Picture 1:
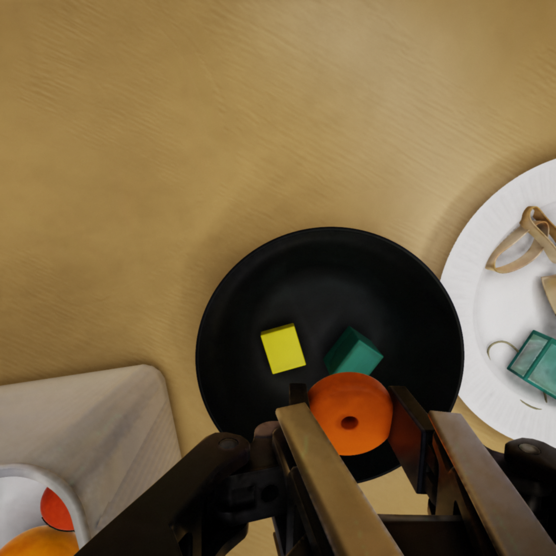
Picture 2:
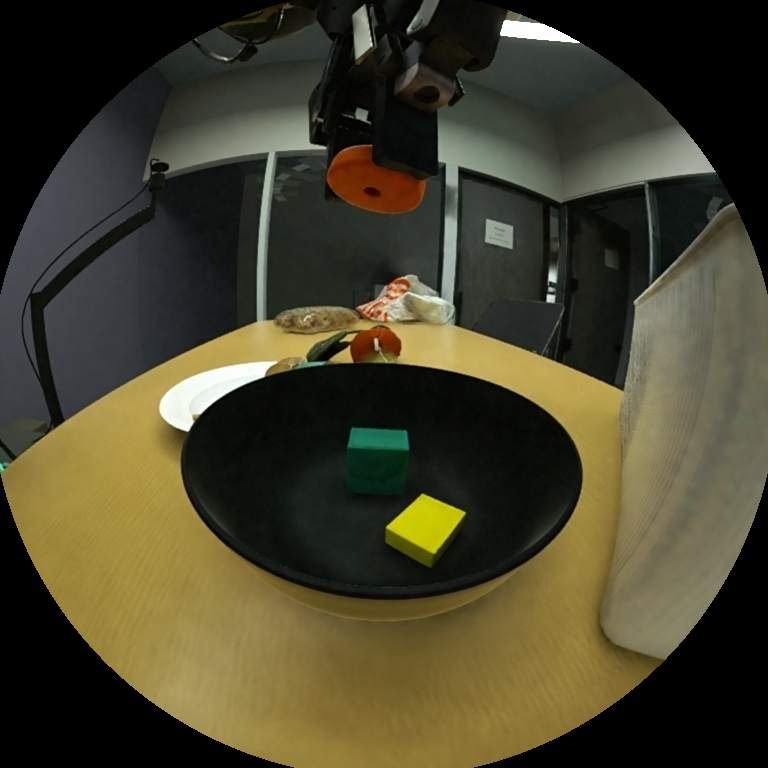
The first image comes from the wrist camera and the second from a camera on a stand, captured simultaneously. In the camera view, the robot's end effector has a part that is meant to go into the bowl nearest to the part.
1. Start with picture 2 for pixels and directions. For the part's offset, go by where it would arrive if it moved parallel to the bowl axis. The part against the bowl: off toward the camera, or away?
toward the camera
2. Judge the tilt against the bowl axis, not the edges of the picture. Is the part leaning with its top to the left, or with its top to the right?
Top to the right
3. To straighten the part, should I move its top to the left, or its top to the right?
Top to the left
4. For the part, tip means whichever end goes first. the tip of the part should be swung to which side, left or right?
right
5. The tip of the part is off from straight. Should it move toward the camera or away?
away
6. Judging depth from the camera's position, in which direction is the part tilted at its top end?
Away from the camera's position
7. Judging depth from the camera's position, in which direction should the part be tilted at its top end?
Toward the camera's position
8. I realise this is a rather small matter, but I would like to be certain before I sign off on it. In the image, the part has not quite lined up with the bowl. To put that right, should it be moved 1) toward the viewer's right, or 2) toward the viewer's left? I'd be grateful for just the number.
1
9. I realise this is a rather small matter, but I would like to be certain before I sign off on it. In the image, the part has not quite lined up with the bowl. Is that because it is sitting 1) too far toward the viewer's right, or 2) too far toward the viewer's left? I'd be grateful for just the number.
2
